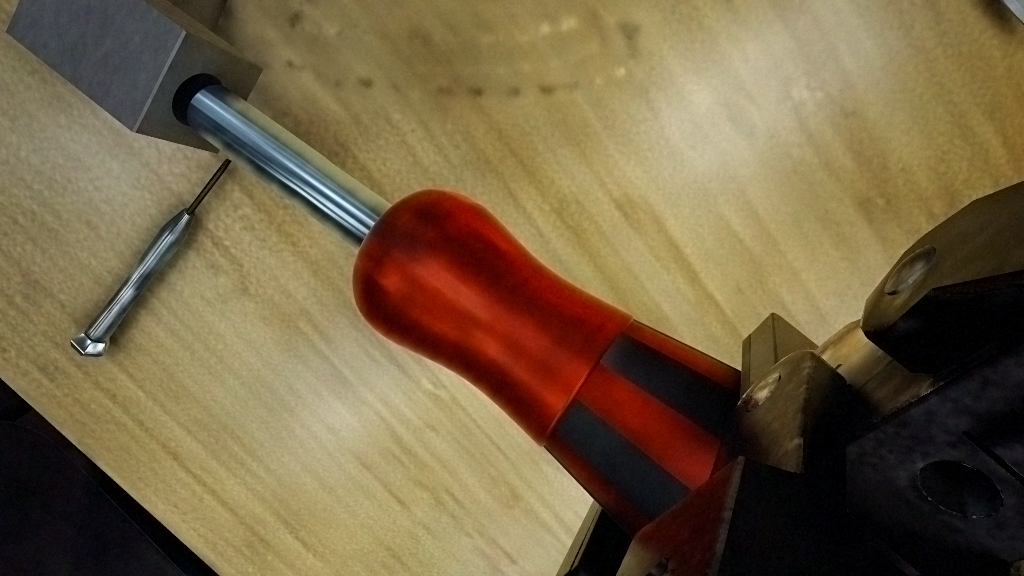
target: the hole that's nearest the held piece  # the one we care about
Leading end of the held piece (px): [209, 108]
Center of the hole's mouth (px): [199, 100]
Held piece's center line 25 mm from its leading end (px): [299, 172]
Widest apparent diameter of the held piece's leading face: 54 px
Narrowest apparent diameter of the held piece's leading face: 42 px
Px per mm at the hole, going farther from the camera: 4.0
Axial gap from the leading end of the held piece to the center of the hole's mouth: 1.2 mm
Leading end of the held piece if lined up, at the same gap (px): [203, 103]
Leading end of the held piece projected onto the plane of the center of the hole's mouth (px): [205, 105]
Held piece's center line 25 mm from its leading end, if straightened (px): [298, 175]
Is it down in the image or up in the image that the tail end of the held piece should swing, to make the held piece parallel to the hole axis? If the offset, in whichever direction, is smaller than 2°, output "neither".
neither
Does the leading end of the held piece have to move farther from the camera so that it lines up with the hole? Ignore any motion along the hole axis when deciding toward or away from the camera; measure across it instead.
No
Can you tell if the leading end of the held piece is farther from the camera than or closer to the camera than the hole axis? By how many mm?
2.2 mm farther
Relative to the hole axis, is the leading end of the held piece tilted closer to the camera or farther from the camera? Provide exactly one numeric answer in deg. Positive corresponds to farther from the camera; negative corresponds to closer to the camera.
0.8
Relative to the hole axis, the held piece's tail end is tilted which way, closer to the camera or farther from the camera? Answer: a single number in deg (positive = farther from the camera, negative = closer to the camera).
-0.8
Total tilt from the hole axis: 1.1°
